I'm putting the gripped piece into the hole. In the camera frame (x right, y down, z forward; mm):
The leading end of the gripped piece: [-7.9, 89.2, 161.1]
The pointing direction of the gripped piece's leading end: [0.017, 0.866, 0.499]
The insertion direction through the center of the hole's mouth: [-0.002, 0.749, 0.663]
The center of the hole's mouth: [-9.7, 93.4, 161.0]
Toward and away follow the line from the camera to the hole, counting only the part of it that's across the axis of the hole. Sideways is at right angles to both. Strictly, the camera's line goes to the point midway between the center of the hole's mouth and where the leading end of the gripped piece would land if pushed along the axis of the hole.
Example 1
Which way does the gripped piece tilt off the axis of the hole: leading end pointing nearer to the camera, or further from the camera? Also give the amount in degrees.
12° nearer
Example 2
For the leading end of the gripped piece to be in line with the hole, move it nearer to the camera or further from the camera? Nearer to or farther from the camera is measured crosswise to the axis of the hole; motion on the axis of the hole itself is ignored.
nearer
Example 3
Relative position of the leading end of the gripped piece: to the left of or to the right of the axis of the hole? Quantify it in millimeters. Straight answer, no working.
2.2 mm right
